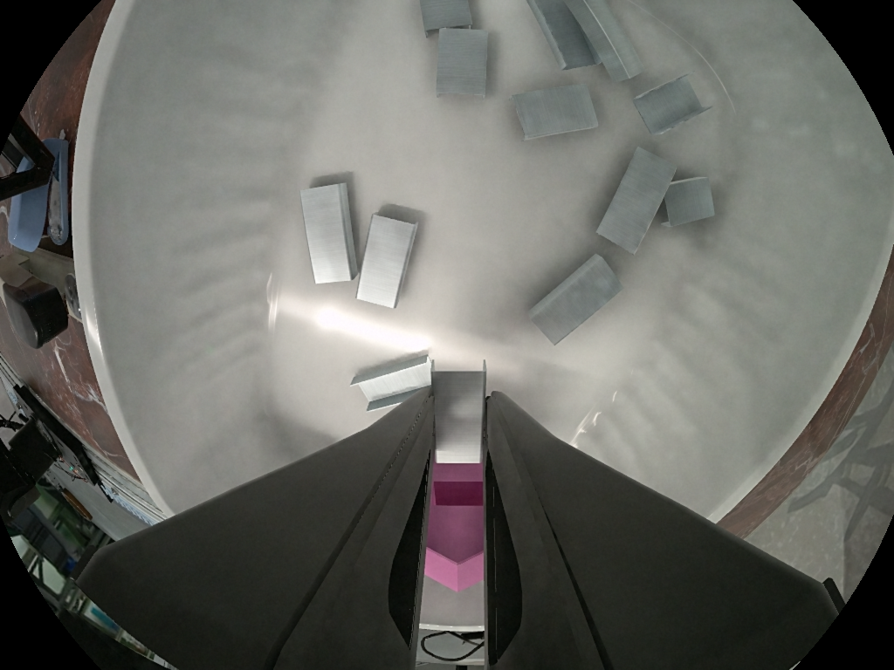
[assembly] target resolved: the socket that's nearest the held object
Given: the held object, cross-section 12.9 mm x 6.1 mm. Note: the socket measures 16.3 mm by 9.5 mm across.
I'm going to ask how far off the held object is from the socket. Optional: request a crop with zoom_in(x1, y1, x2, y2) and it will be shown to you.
zoom_in(350, 310, 580, 540)
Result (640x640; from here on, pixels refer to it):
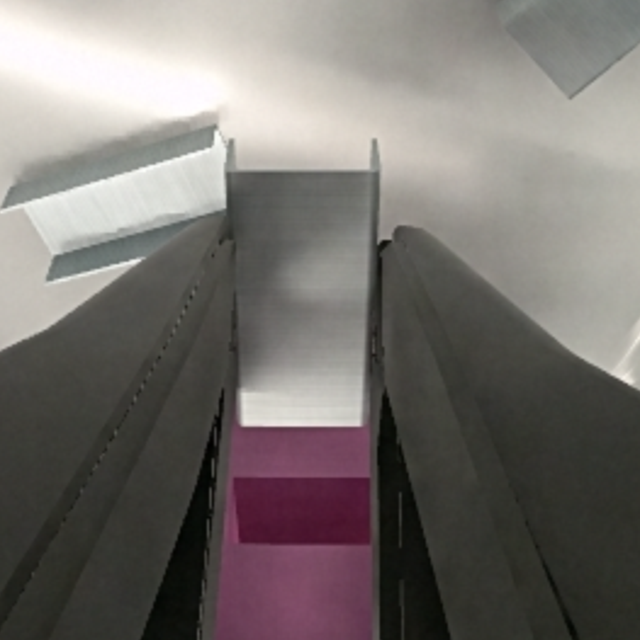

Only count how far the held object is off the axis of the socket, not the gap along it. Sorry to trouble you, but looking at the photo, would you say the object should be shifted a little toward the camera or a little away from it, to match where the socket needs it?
toward

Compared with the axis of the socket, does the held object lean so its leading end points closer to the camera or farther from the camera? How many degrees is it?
closer, 4.8°

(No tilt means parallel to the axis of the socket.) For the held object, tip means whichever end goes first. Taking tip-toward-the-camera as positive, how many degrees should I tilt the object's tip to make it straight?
-4.8 degrees
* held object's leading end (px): (303, 406)
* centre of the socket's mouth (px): (303, 510)
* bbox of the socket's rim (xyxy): [226, 476, 379, 544]
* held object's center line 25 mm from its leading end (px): (302, 194)
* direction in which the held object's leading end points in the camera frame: [0.02, 0.93, 0.38]
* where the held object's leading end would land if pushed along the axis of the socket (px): (303, 495)
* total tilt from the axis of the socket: 4.8°
